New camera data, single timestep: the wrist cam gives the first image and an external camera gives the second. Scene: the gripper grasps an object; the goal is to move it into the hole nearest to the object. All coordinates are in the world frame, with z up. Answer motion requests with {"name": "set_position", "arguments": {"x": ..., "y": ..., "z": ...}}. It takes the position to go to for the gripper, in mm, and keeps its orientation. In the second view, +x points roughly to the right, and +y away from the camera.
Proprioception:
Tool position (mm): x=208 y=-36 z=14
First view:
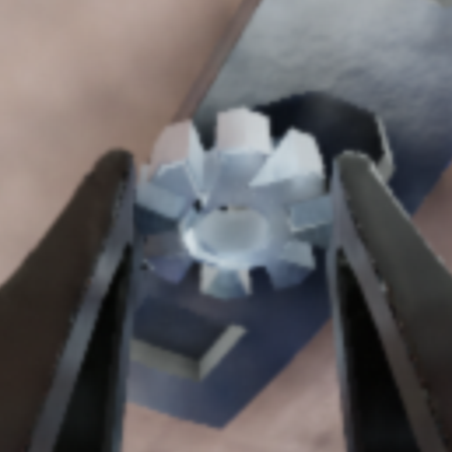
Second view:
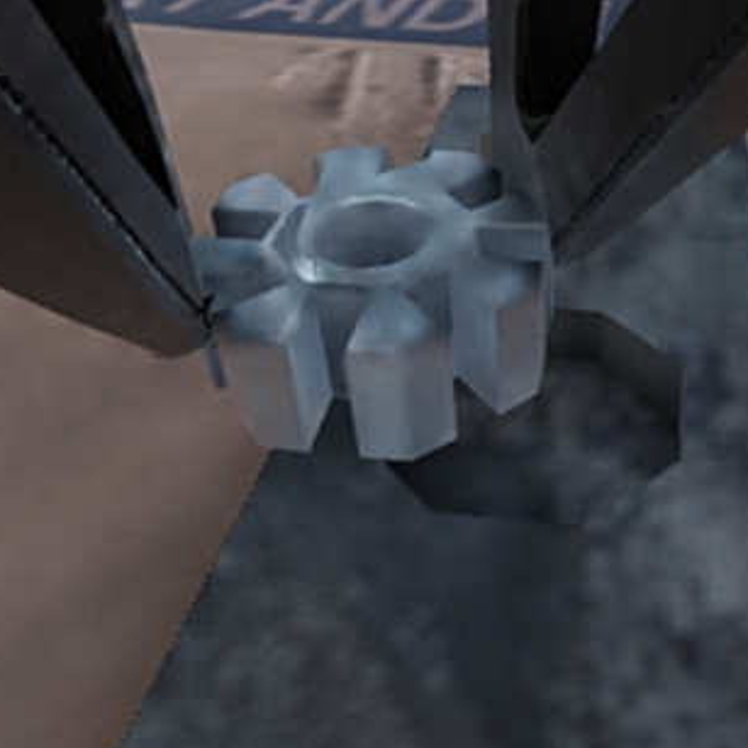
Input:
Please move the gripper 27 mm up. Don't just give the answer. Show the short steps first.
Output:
Now at x=208 y=-36 z=14
Move by x=0 y=0 z=27
x: 208 + 0 = 208
y: -36 + 0 = -36
z: 14 + 27 = 41
Answer: {"name": "set_position", "arguments": {"x": 208, "y": -36, "z": 41}}
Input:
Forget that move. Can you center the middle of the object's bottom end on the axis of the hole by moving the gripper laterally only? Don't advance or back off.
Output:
{"name": "set_position", "arguments": {"x": 221, "y": -34, "z": 14}}
